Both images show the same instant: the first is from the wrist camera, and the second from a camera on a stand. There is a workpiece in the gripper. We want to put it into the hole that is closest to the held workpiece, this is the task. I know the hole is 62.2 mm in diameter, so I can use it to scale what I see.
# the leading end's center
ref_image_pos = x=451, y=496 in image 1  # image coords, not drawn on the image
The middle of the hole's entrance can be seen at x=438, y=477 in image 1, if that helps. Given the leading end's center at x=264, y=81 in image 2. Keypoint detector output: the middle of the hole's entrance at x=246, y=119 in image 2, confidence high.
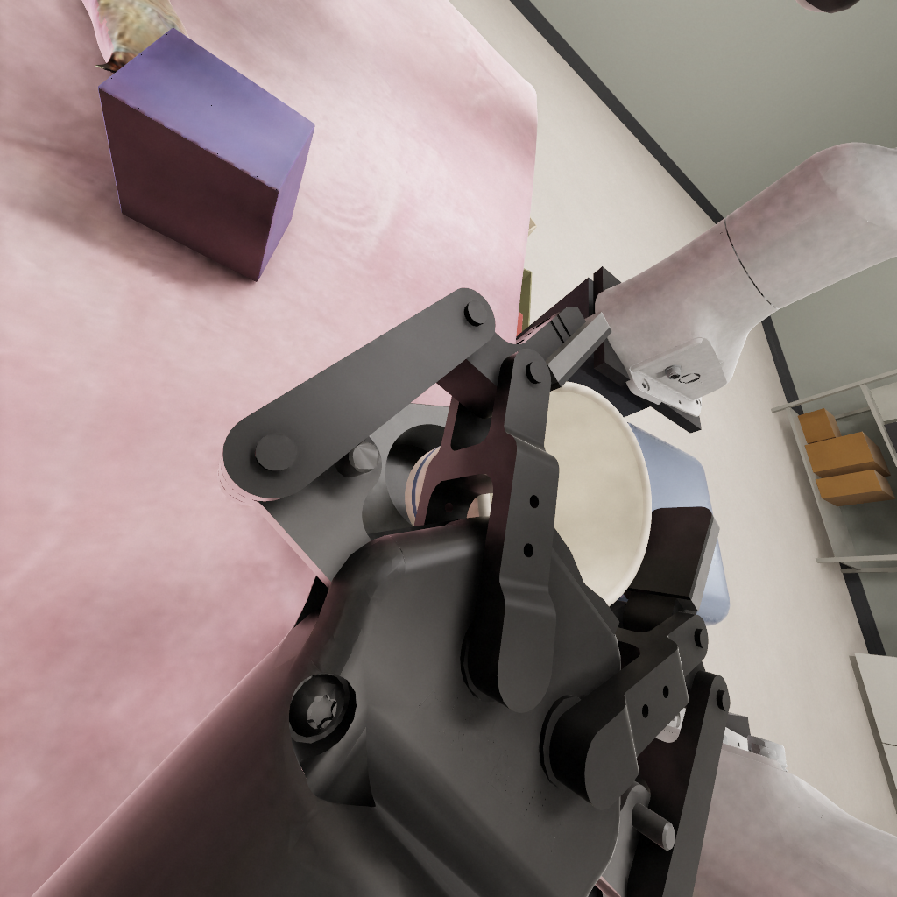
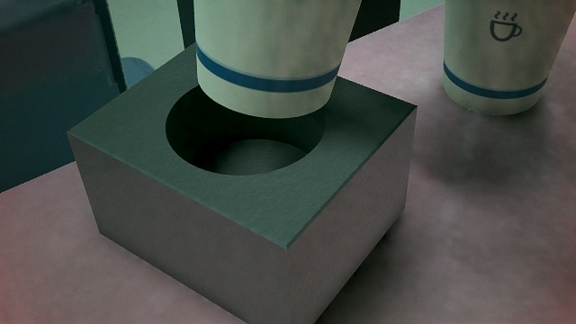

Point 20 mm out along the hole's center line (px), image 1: x=458, y=467
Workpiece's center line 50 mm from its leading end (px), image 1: x=512, y=495
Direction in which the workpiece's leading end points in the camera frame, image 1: [-0.47, 0.12, 0.87]
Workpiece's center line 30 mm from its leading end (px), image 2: x=274, y=9
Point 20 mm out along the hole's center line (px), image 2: x=242, y=76
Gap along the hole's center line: 10.4 mm
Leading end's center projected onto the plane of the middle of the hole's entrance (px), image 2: x=266, y=103
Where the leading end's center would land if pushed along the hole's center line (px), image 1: x=441, y=499

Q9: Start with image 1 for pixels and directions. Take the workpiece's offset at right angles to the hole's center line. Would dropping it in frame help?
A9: No

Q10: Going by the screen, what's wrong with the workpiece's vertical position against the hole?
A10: It's low

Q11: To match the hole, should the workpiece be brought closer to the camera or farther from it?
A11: Farther

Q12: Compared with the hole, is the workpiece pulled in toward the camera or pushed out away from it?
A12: Pulled in

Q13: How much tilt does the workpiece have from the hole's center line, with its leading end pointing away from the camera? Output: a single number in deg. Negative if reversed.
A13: 7

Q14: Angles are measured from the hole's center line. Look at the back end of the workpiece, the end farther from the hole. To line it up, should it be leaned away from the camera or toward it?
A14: Away

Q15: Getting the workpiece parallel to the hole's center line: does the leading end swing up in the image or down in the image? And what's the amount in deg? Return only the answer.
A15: Down, 9°
